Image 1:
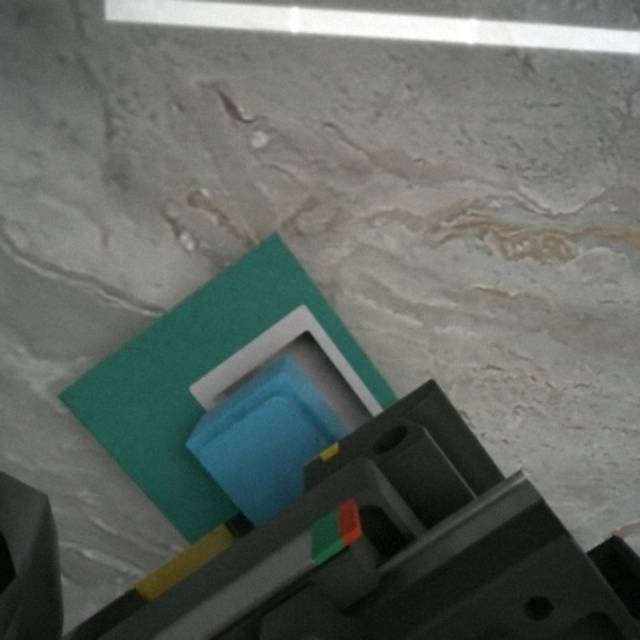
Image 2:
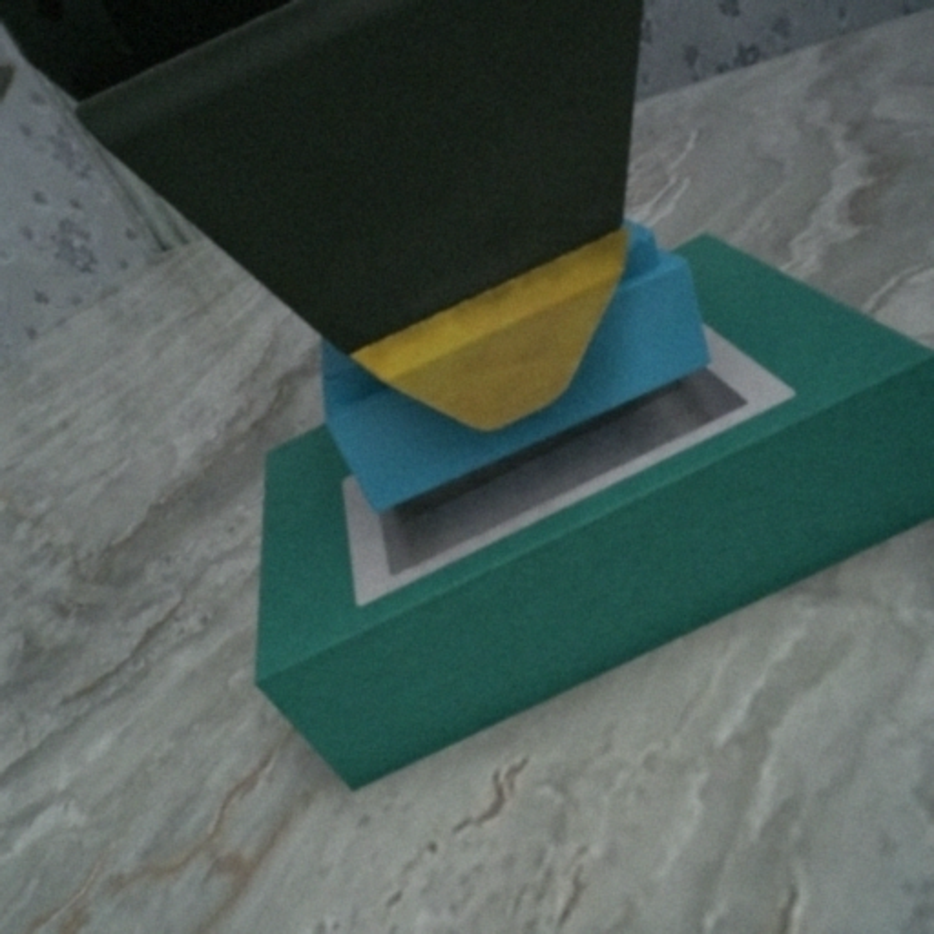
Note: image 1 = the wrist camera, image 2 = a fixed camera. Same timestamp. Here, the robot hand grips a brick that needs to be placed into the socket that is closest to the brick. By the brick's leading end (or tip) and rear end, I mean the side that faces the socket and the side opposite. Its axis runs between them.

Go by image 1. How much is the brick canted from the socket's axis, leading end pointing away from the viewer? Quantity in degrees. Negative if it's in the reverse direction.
1
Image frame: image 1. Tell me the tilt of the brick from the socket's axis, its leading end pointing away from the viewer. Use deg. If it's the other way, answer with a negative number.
1
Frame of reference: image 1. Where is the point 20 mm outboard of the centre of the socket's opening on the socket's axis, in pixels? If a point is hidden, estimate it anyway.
(333, 480)
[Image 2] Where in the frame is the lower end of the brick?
(520, 404)
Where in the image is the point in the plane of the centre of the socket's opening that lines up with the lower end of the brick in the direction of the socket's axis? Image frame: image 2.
(530, 428)
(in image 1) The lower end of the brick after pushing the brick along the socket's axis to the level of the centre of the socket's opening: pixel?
(310, 460)
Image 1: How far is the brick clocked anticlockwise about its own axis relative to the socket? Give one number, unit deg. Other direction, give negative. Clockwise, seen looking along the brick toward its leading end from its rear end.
1
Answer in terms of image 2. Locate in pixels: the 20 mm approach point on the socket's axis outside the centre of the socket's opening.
(499, 354)
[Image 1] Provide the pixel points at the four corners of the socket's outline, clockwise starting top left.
(211, 398), (307, 328), (433, 496), (343, 559)
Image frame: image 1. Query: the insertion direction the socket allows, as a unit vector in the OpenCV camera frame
[-0.08, -0.19, 0.98]
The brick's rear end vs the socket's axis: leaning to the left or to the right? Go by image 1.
left
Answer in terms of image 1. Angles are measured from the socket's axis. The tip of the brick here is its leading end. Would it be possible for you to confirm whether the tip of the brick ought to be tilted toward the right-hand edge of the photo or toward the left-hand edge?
It ought to be tilted toward the left-hand edge.
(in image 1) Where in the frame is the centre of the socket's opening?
(326, 449)
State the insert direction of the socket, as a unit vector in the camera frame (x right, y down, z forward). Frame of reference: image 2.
[0.40, 0.75, 0.53]
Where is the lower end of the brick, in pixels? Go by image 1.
(311, 469)
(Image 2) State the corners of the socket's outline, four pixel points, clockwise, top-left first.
(371, 474), (663, 330), (749, 403), (390, 577)
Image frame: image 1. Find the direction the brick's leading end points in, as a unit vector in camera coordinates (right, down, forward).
[0.00, -0.18, 0.98]
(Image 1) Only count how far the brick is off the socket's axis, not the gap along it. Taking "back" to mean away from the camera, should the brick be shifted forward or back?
forward
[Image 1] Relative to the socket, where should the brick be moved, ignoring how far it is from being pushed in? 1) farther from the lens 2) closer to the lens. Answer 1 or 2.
2
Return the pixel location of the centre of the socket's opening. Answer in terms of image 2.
(539, 442)
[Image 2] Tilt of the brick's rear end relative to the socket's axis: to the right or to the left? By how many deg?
right, 3°
